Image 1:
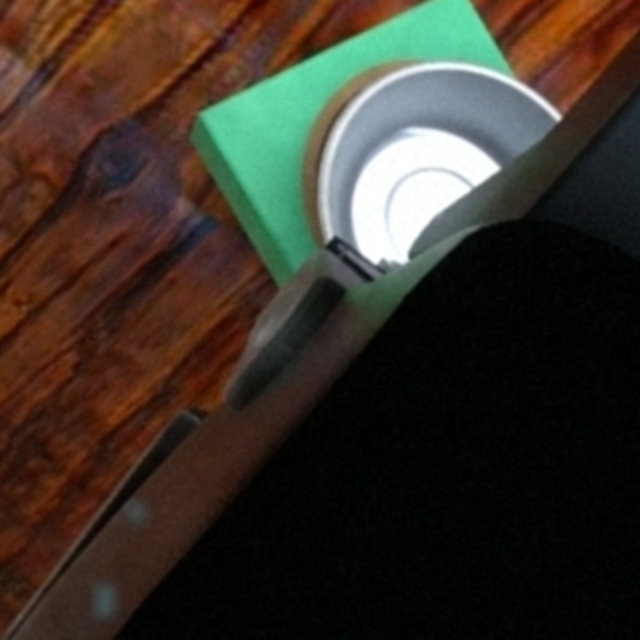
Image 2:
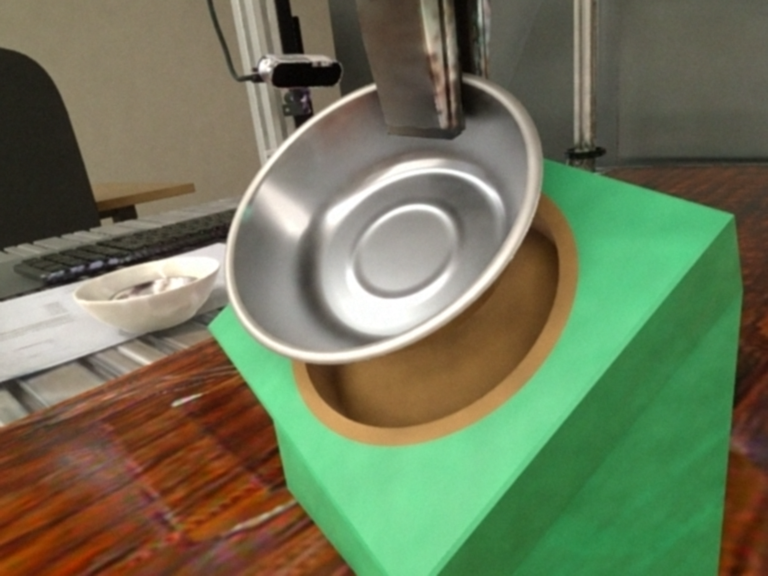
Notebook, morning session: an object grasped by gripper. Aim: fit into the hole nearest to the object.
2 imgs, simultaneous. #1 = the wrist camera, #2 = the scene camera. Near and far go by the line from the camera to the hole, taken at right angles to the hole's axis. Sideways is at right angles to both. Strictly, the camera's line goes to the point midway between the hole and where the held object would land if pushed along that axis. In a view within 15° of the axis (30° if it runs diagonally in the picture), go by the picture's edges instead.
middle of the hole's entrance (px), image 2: (417, 292)
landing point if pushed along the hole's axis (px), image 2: (412, 260)
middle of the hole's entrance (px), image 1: (431, 186)
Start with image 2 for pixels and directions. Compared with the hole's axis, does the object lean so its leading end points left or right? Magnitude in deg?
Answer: left, 1 degree
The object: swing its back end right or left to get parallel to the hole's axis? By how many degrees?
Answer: left, 1 degree
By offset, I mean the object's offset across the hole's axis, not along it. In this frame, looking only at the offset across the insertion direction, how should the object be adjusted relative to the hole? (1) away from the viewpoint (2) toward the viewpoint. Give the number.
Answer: 2
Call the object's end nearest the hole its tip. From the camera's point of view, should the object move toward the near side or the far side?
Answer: Toward the near side.
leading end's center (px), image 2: (404, 251)
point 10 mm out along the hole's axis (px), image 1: (448, 179)
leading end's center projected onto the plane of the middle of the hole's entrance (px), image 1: (431, 224)
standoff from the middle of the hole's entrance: 4 mm
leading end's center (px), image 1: (438, 222)
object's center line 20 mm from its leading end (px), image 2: (367, 203)
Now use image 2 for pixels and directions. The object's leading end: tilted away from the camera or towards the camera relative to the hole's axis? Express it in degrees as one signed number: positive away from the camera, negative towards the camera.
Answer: 7
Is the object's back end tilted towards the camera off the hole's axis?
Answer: yes
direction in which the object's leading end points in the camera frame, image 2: [0.43, 0.48, 0.77]
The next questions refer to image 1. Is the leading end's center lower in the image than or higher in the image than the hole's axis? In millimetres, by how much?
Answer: lower, 10 mm
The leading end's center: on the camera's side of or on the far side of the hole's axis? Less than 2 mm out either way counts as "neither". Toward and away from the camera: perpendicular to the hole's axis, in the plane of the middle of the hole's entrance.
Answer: camera's side
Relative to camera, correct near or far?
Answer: Far
